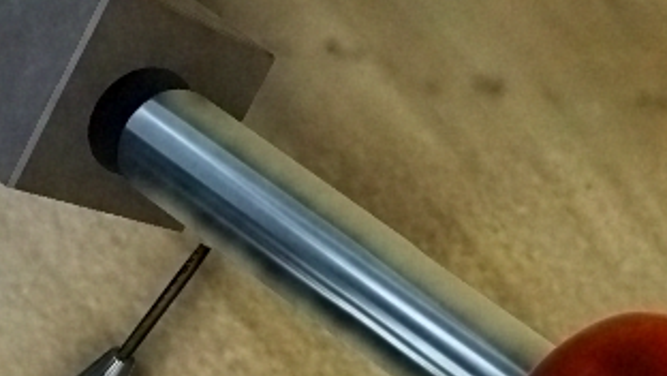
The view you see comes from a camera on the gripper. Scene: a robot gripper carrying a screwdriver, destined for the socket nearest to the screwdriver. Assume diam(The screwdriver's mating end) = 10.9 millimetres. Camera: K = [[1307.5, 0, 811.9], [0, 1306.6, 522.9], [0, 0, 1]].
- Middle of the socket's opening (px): [143, 122]
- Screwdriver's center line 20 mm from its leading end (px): [317, 249]
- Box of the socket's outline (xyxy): [88, 67, 195, 175]
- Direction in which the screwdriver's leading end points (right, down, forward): [-0.80, -0.56, 0.23]
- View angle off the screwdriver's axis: 47.1°
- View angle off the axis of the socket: 46.9°
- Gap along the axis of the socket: 5 mm
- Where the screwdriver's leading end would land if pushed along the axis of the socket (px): [128, 112]
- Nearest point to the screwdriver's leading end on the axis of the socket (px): [180, 150]
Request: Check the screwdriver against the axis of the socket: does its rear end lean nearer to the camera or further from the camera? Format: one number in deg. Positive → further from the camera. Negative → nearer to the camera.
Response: -0.8
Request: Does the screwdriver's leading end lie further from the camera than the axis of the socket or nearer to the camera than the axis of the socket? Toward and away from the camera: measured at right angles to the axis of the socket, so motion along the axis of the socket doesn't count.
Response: Nearer
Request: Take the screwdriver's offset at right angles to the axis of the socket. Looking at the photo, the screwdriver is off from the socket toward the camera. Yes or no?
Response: Yes
